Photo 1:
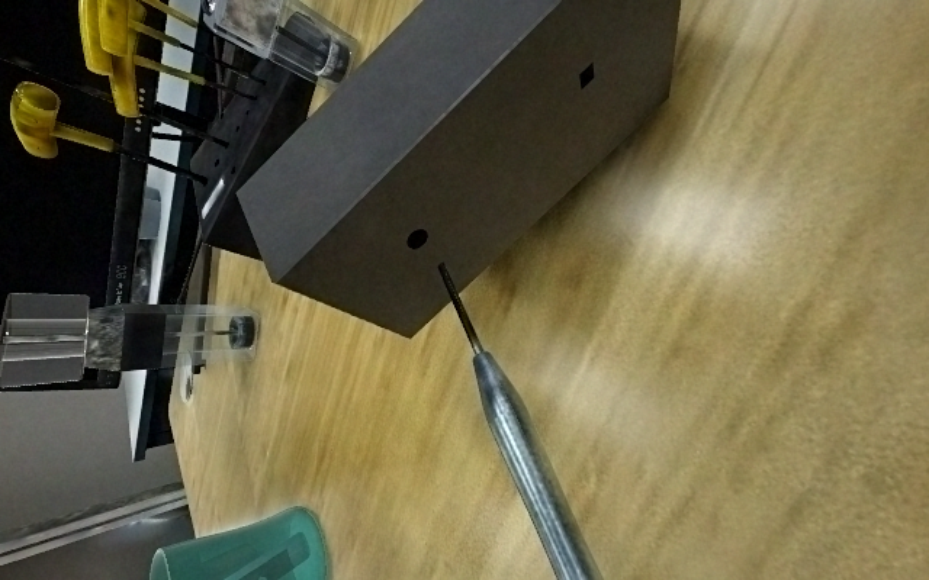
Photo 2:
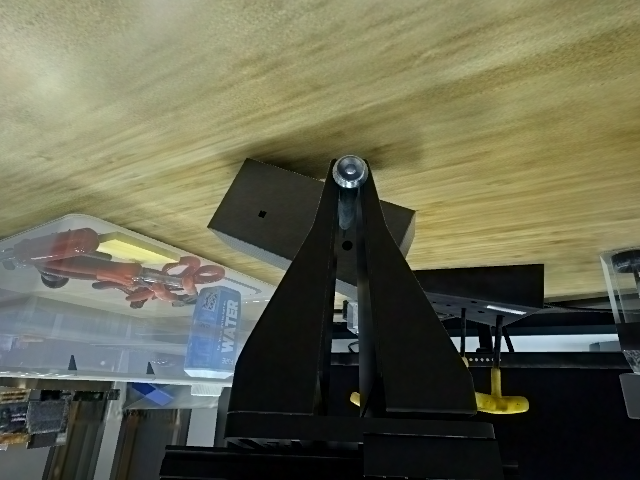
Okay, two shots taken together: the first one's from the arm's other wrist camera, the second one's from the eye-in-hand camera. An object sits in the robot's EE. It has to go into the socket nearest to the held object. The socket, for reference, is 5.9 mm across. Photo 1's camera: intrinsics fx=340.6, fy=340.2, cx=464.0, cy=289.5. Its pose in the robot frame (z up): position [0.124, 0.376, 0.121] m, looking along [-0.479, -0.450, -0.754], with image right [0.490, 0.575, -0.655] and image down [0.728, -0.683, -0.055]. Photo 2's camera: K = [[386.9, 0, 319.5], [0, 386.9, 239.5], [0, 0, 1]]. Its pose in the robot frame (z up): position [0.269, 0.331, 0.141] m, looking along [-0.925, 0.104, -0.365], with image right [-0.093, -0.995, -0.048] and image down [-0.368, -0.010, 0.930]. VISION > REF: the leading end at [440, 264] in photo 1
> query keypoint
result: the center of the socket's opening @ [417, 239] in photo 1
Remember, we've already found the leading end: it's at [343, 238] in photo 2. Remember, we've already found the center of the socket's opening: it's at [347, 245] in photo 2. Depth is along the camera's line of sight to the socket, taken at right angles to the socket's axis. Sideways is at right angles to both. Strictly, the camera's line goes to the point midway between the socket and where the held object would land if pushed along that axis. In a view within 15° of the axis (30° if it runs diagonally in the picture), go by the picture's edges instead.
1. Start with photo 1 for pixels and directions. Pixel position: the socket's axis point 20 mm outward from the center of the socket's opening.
[460, 290]
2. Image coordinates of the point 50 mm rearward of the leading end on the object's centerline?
[543, 496]
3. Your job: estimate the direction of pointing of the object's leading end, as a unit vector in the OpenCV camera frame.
[-0.36, -0.76, 0.55]
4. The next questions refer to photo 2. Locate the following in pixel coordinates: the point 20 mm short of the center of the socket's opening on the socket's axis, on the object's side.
[341, 231]
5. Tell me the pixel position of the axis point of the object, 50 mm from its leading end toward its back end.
[346, 209]
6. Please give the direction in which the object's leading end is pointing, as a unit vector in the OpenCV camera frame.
[0.03, 0.23, 0.97]
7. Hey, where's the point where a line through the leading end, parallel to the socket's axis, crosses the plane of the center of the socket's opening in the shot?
[346, 245]
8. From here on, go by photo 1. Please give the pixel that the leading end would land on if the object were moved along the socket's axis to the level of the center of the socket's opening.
[417, 237]
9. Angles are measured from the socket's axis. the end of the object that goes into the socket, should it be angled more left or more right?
left
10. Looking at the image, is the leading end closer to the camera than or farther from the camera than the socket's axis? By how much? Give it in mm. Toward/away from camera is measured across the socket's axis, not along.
0 mm
